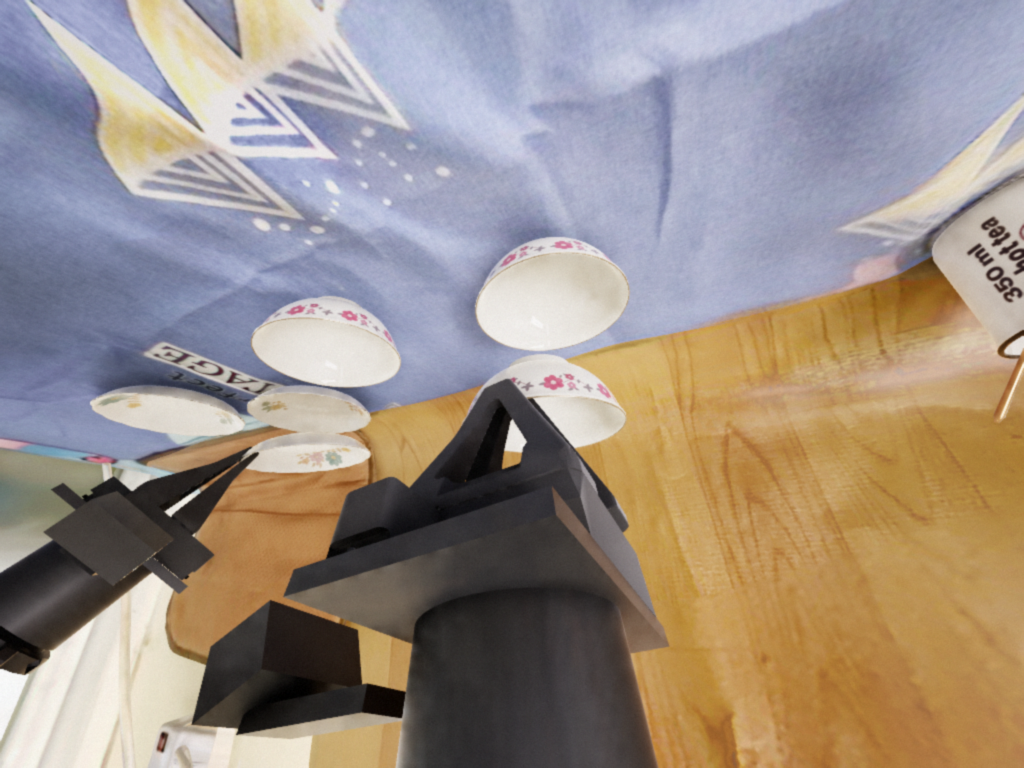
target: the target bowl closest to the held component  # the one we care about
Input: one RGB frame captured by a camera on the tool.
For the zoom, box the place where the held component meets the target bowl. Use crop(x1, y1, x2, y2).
crop(410, 160, 690, 440)
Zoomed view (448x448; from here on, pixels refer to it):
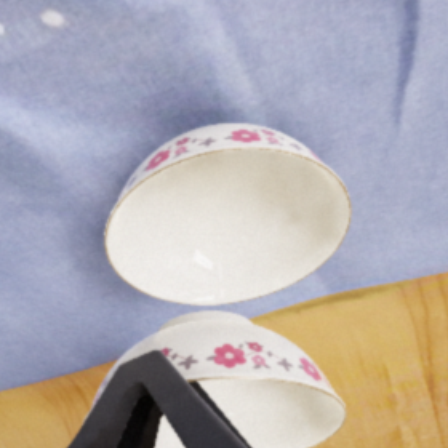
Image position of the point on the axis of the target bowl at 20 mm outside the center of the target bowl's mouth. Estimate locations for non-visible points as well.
[233, 285]
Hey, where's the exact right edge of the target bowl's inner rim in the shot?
[346, 222]
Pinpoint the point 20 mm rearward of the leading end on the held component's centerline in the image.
[209, 384]
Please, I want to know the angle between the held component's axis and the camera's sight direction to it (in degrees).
62°
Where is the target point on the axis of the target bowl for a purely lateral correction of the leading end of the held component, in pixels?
[236, 309]
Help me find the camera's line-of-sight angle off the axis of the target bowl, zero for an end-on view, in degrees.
53°
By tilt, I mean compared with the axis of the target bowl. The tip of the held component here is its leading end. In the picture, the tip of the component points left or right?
right
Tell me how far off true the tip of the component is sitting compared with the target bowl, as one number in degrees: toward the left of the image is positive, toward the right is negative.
-2°
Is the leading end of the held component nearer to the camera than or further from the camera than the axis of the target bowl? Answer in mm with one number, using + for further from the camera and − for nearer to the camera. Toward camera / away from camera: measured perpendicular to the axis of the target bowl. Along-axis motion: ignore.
17.0
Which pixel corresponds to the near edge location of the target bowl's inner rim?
[218, 153]
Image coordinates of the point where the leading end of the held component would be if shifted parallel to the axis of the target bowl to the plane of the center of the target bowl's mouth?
[197, 271]
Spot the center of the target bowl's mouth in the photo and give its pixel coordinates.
[226, 241]
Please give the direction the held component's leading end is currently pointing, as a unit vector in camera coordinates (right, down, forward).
[-0.03, -0.89, 0.45]
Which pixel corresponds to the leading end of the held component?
[205, 336]
